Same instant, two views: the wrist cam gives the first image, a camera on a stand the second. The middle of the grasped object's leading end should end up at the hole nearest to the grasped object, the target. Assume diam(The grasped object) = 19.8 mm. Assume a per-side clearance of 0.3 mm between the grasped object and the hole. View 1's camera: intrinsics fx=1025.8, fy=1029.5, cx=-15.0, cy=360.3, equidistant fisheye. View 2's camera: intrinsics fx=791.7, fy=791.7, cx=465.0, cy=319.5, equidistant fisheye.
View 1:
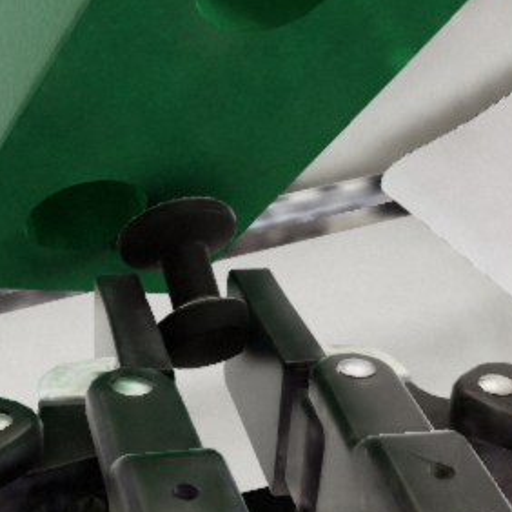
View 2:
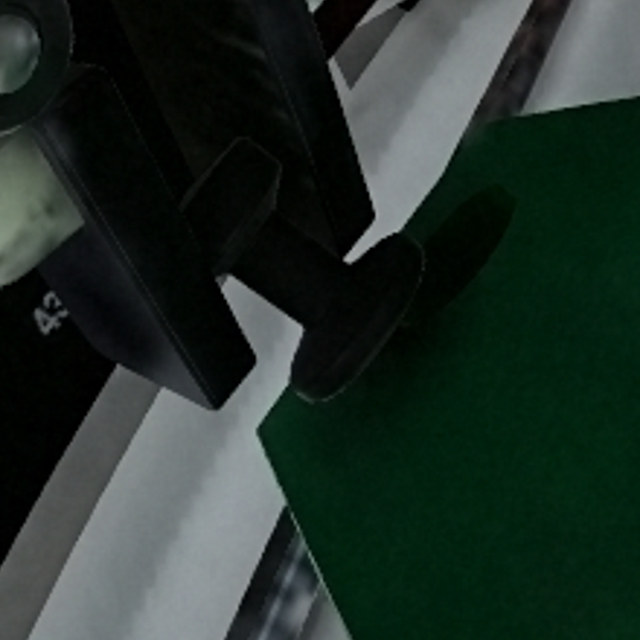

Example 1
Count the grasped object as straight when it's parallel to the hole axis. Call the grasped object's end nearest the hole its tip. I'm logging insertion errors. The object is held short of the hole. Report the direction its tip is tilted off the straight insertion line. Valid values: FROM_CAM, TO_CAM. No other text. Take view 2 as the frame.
TO_CAM

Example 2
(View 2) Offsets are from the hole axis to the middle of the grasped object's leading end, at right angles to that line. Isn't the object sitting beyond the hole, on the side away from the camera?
No

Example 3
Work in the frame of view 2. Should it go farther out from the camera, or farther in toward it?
Farther out from the camera, 6.8 mm.

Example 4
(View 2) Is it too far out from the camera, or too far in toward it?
Too far in toward the camera, 6.8 mm.

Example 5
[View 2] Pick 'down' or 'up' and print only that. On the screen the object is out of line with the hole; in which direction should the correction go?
up
